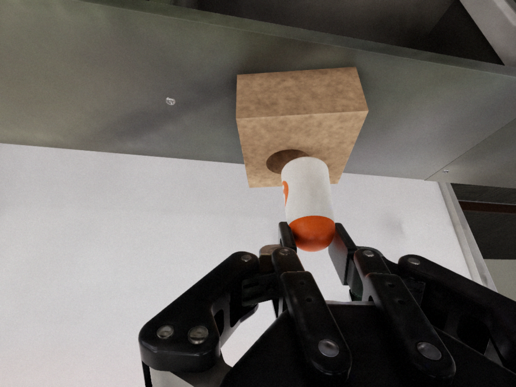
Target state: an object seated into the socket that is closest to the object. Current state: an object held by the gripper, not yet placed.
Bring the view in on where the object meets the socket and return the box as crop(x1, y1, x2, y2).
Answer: crop(200, 80, 410, 290)
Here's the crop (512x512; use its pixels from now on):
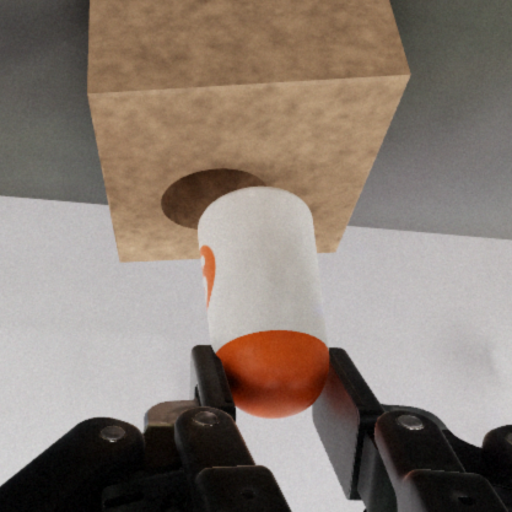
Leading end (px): (253, 221)
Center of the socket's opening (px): (214, 201)
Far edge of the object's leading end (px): (255, 254)
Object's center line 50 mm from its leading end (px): (271, 372)
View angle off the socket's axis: 56°
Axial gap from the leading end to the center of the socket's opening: 12.7 mm
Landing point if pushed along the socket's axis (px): (249, 186)

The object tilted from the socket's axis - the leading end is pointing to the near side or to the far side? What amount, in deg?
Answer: Far side, 9°

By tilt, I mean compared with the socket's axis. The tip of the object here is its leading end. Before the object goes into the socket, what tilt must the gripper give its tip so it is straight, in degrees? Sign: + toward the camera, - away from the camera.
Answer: +9°

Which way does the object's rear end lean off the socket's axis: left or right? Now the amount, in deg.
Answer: 0°

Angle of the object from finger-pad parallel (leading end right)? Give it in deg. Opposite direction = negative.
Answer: -1

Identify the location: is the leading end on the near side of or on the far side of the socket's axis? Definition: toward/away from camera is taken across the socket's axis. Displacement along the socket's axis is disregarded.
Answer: Near side

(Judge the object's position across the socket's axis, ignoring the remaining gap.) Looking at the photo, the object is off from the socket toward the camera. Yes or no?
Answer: Yes
